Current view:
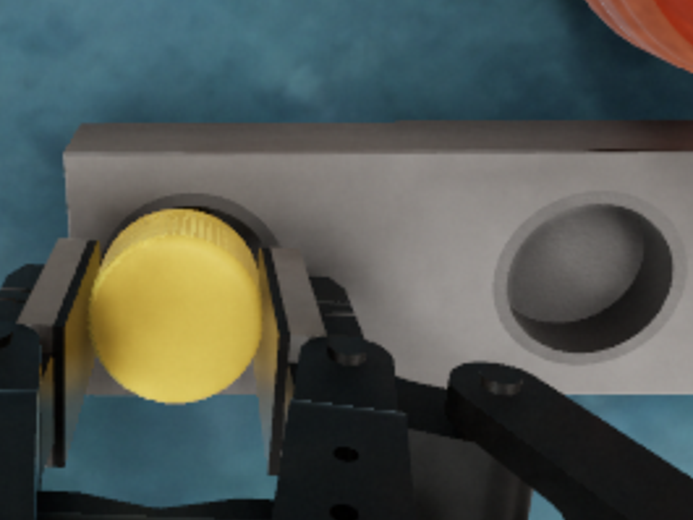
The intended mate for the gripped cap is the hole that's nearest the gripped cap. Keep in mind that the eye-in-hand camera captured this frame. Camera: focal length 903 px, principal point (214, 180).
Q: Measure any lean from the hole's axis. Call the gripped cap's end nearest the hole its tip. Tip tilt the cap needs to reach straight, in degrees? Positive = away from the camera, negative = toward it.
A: -10°

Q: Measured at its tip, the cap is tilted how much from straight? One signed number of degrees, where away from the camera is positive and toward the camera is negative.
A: +10°

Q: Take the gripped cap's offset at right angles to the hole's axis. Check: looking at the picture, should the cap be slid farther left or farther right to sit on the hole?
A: Farther right
